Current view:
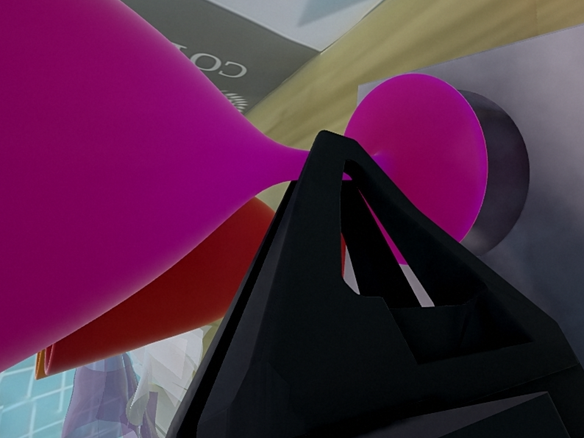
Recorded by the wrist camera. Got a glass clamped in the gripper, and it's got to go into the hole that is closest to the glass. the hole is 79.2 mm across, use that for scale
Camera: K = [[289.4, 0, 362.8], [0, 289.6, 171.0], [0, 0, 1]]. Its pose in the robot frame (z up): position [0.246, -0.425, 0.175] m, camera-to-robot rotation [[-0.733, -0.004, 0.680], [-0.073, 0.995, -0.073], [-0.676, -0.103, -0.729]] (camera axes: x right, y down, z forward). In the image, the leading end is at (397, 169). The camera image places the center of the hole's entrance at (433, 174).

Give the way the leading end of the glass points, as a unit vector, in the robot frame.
[-0.09, -0.08, -0.99]
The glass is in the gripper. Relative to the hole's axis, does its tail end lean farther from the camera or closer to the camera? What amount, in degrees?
Farther, 5°
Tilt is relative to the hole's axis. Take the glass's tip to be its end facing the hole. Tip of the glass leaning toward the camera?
Yes
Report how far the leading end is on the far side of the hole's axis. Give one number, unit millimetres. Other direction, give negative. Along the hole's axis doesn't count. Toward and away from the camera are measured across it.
3
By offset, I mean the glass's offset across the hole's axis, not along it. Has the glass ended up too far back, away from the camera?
Yes
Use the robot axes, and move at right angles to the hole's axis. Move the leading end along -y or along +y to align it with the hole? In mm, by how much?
0 mm
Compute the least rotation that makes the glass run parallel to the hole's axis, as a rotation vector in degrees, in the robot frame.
[5, -5, 0]
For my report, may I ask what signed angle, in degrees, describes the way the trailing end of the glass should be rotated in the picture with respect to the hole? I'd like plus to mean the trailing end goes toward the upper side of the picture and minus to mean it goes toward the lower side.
+5°
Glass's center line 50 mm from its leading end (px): (284, 164)
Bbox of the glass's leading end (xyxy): [341, 74, 489, 264]
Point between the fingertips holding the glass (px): (329, 146)
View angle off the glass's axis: 41°
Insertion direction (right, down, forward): [0.68, 0.10, 0.73]
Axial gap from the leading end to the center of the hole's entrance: 23 mm
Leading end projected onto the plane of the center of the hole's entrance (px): (426, 174)
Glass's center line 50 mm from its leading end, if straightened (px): (293, 149)
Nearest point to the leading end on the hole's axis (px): (404, 169)
